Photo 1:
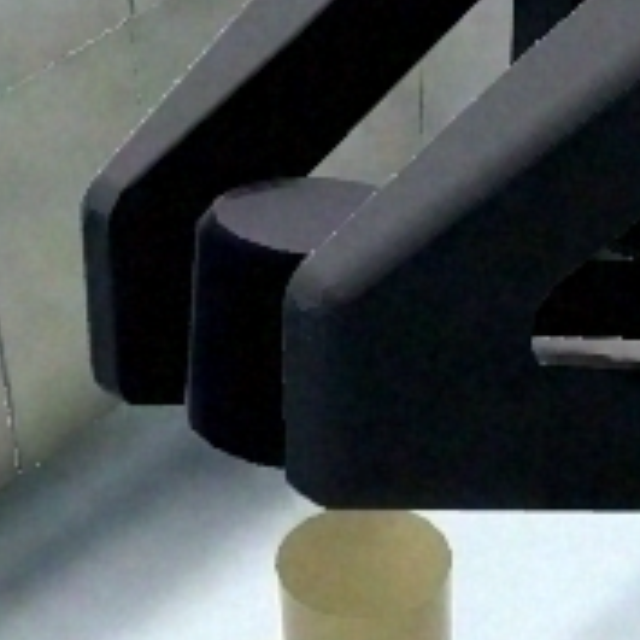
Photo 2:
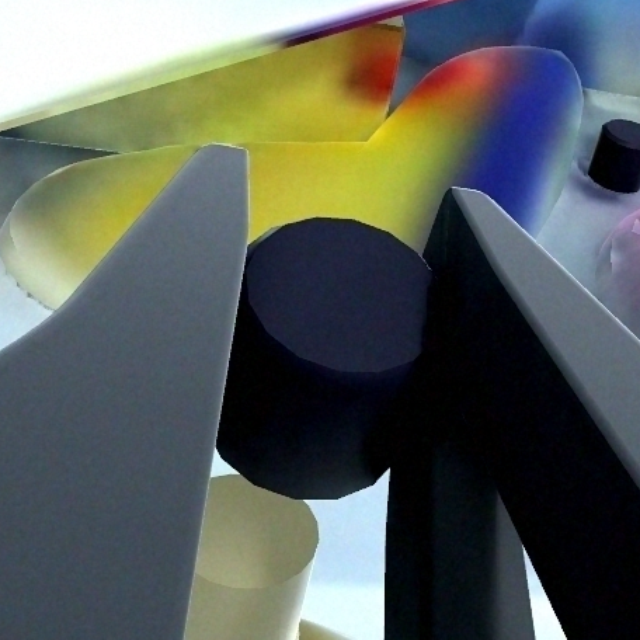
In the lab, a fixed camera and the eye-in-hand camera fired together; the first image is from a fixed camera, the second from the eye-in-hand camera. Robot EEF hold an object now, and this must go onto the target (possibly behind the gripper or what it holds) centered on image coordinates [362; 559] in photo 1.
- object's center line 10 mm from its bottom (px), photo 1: x=317, y=276
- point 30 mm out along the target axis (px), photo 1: x=341, y=160
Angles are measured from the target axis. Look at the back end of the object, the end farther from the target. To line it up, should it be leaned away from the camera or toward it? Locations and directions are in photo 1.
Toward it
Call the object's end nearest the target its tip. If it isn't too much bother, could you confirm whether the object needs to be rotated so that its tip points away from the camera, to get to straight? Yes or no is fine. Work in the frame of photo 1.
Yes
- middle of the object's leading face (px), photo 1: x=305, y=423
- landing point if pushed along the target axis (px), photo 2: x=281, y=515
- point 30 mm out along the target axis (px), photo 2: x=309, y=197
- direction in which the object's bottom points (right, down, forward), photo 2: [-0.27, 0.67, 0.69]
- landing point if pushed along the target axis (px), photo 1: x=314, y=553
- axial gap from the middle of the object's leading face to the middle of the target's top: 0.011 m
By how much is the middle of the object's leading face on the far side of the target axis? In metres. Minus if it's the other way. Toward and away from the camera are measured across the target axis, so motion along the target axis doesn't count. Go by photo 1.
0.001
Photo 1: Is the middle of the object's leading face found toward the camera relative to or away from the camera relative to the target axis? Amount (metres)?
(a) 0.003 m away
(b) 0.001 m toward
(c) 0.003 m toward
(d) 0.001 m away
d
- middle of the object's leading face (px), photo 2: x=304, y=413
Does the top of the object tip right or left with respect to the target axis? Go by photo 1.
right
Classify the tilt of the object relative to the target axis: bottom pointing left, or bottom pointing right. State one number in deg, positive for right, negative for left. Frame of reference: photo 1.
-8
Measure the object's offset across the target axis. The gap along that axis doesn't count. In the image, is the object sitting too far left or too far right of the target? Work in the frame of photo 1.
Left
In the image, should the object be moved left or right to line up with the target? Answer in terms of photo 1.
Right
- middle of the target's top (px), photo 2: x=244, y=528
